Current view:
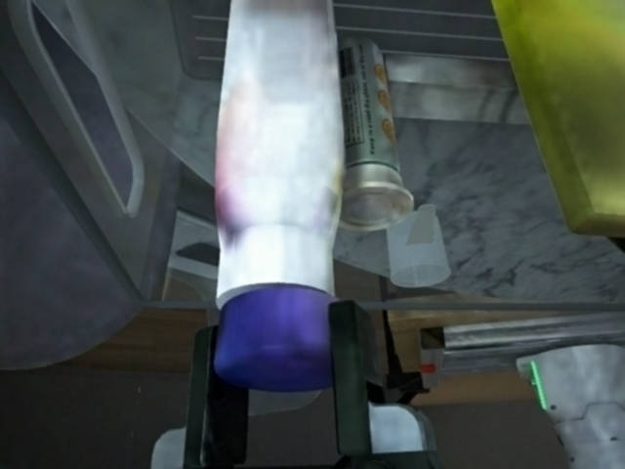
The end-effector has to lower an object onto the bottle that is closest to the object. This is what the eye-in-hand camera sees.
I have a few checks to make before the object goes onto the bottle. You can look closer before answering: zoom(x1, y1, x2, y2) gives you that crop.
zoom(130, 210, 380, 460)
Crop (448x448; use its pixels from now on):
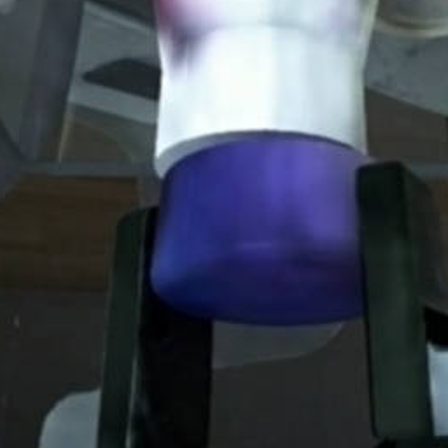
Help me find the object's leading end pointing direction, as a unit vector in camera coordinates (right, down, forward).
[0.00, -0.83, 0.56]
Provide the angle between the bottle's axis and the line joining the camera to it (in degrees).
71°
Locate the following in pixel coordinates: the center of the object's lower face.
[280, 188]
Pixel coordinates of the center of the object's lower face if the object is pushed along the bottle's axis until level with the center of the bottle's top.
[280, 170]
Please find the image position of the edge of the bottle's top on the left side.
[154, 170]
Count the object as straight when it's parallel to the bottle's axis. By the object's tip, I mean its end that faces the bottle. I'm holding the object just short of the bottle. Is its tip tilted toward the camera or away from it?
Away from the camera.
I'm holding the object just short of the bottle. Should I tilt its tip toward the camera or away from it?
Toward the camera.
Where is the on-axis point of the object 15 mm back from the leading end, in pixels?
[276, 277]
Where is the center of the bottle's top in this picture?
[262, 170]
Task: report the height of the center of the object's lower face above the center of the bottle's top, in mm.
3.2 mm
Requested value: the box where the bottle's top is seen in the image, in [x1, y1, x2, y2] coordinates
[154, 130, 367, 201]
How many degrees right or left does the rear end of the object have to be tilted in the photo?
2° right.
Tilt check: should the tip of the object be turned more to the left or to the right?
left
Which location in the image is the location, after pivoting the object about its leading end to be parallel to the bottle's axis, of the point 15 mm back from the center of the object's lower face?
[279, 279]
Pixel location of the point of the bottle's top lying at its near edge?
[261, 129]
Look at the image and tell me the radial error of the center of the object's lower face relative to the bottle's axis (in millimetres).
3.1 mm
